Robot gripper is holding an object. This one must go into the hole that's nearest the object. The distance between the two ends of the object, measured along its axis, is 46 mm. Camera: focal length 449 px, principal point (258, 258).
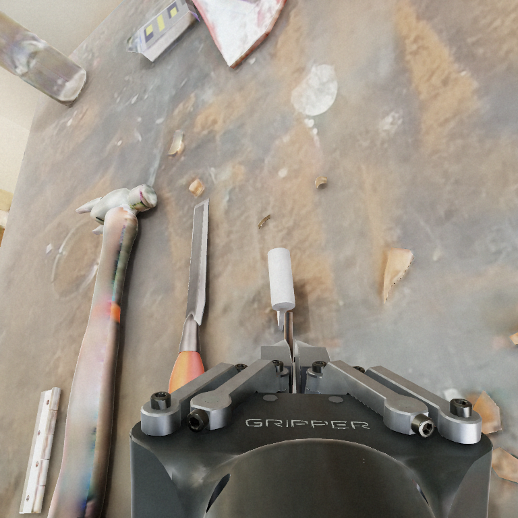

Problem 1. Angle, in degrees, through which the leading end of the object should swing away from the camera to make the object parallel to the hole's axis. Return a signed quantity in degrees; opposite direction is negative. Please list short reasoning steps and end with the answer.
If it were straight, the object would be seen about 69° from end-on
It's seen about 68° from end-on
Its tail end leans 69 - 68 = 1° towards the camera, so its leading end points away from the camera
Answer: -1

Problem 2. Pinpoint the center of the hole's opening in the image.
(283, 306)

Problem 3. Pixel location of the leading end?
(288, 312)

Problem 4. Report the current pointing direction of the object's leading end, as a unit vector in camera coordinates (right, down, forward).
[0.02, -0.88, 0.48]

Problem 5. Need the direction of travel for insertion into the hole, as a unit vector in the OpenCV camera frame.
[-0.06, -0.88, 0.48]

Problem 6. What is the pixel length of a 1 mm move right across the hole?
1.9

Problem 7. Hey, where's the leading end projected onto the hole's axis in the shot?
(284, 313)

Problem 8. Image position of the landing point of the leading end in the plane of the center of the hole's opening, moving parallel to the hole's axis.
(287, 306)
